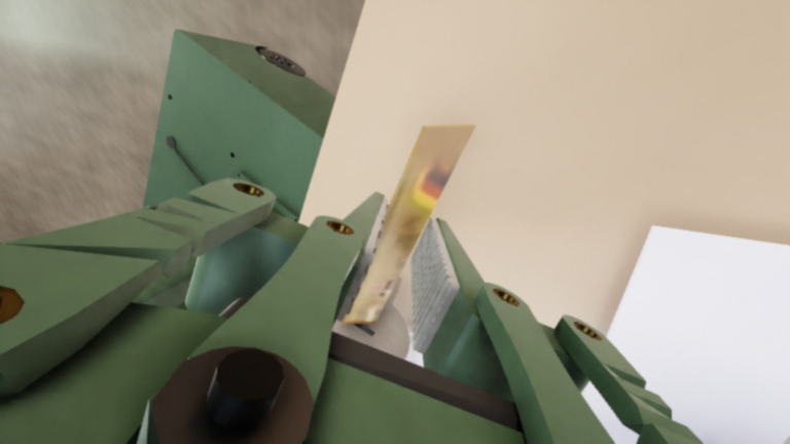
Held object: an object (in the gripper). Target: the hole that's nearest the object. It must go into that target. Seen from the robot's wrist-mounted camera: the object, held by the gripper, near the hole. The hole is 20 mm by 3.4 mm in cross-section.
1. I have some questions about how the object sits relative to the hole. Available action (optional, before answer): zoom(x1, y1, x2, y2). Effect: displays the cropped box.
zoom(290, 210, 440, 360)
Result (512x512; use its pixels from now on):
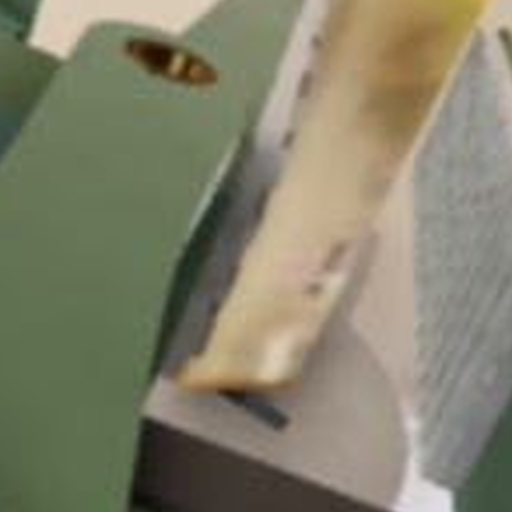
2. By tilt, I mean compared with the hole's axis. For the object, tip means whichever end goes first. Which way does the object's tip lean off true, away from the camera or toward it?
Toward
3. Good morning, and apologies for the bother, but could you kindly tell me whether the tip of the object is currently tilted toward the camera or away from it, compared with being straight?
Toward
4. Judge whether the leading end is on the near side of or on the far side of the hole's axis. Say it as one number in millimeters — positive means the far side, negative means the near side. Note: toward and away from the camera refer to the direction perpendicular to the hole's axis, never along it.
0
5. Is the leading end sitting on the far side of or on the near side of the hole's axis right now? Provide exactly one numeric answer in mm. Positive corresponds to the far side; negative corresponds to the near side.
0
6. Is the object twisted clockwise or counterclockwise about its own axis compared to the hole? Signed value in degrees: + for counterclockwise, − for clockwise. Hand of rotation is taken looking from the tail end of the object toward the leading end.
+41
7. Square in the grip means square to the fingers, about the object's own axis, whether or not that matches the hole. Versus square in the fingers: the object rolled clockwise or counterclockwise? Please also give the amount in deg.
26 deg counterclockwise
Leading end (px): [229, 385]
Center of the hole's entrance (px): [229, 389]
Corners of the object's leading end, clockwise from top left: [169, 376], [283, 382], [287, 394], [172, 389]
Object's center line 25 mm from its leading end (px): [289, 256]
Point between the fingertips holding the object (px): [377, 74]
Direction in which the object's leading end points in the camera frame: [-0.38, 0.85, 0.36]
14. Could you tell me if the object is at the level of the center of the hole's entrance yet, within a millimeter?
Yes
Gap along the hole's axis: 1 mm
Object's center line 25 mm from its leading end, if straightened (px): [287, 268]
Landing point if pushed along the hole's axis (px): [228, 388]
